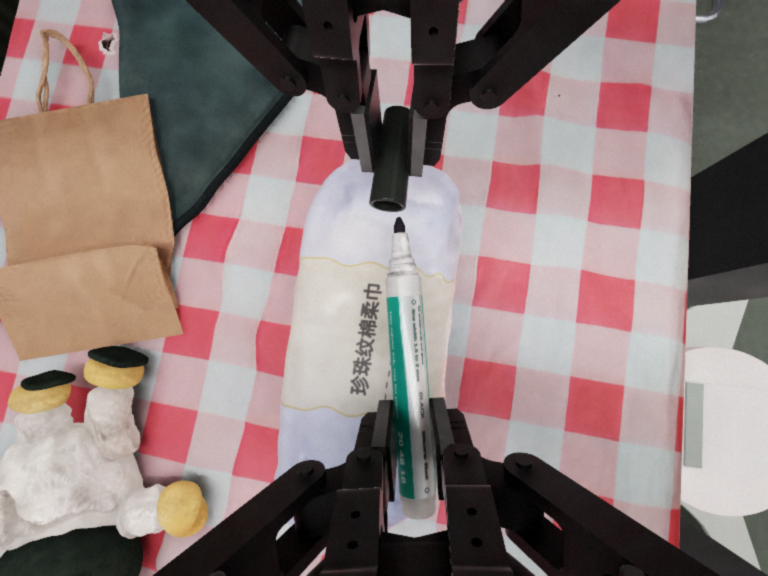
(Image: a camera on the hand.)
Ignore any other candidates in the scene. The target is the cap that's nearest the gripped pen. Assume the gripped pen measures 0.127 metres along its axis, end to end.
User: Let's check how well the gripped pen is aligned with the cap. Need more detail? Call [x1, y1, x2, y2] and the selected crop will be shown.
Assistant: [350, 170, 460, 280]
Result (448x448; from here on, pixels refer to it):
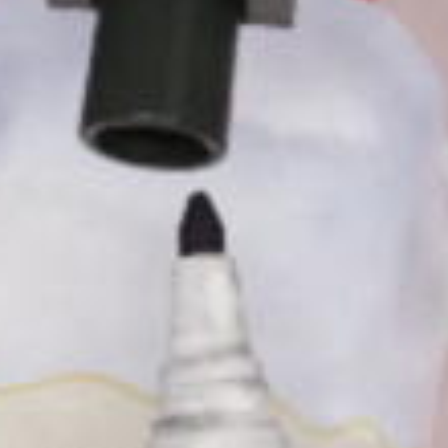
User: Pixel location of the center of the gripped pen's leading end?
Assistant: x=198, y=192
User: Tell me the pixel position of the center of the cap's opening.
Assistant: x=152, y=146
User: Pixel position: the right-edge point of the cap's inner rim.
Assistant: x=211, y=153
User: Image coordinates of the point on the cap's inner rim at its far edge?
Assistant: x=150, y=165
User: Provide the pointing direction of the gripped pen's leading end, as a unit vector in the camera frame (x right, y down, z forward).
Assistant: [-0.07, -1.00, 0.06]
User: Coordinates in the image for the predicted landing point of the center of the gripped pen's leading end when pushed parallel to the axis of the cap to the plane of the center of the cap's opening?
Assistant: x=202, y=161
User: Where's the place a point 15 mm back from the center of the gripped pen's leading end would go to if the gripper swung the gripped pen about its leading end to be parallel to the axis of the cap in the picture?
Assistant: x=181, y=326
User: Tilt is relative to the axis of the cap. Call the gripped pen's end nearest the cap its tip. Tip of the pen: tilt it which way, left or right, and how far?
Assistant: 10.9° to the right
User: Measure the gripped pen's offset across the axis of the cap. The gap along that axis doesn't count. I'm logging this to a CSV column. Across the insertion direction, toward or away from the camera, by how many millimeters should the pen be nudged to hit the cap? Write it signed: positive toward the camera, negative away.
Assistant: 2.9
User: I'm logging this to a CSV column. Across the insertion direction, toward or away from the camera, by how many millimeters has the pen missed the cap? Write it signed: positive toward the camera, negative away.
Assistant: -2.9
